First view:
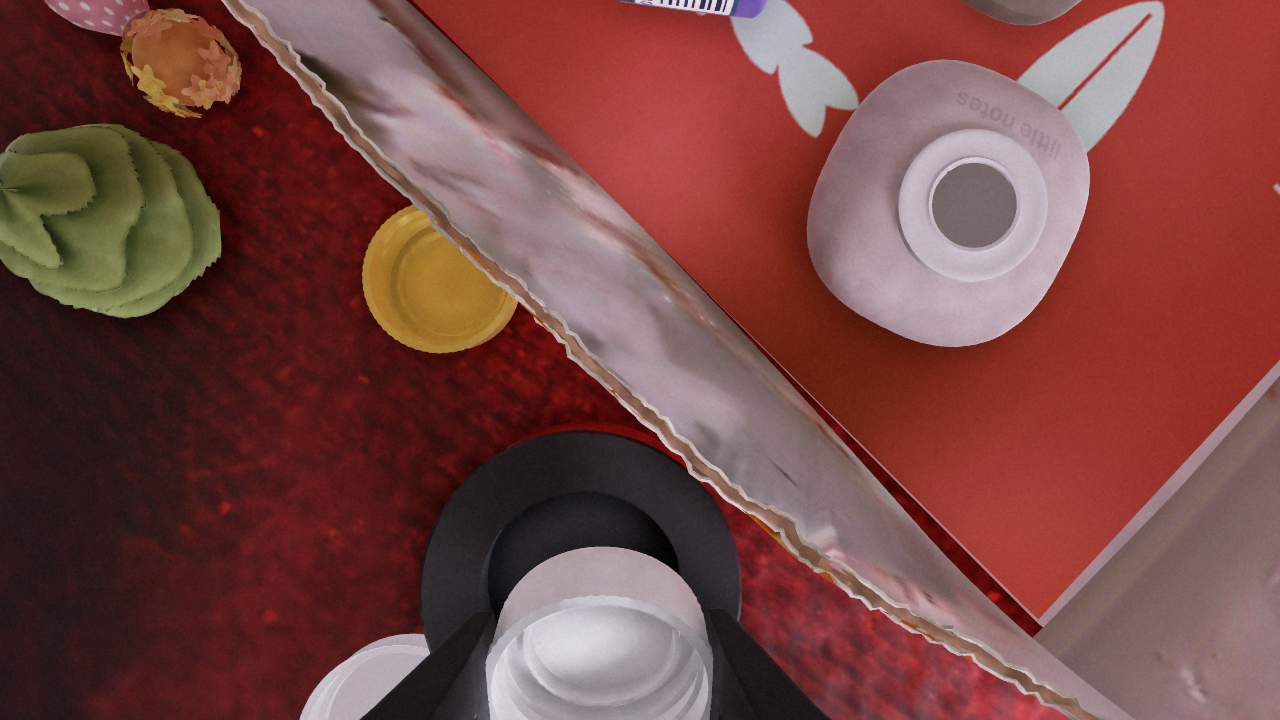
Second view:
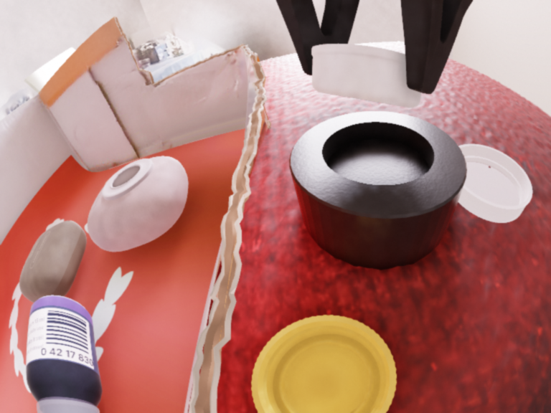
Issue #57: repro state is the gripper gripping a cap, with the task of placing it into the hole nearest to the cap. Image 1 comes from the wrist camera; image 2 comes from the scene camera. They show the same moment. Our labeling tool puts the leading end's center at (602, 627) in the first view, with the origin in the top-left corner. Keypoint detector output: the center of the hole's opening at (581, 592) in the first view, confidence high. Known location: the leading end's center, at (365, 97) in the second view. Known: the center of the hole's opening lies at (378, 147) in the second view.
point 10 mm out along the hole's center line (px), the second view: (377, 120)
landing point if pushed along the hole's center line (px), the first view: (604, 594)
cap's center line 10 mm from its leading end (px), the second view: (368, 66)
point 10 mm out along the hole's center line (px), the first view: (578, 610)
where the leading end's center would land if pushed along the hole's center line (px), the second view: (368, 143)
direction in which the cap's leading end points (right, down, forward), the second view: [-0.03, 0.86, 0.51]
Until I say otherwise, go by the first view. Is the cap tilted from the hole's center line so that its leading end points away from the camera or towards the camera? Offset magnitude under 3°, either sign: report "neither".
towards
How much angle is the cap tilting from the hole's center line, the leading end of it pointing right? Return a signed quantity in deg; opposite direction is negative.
-2
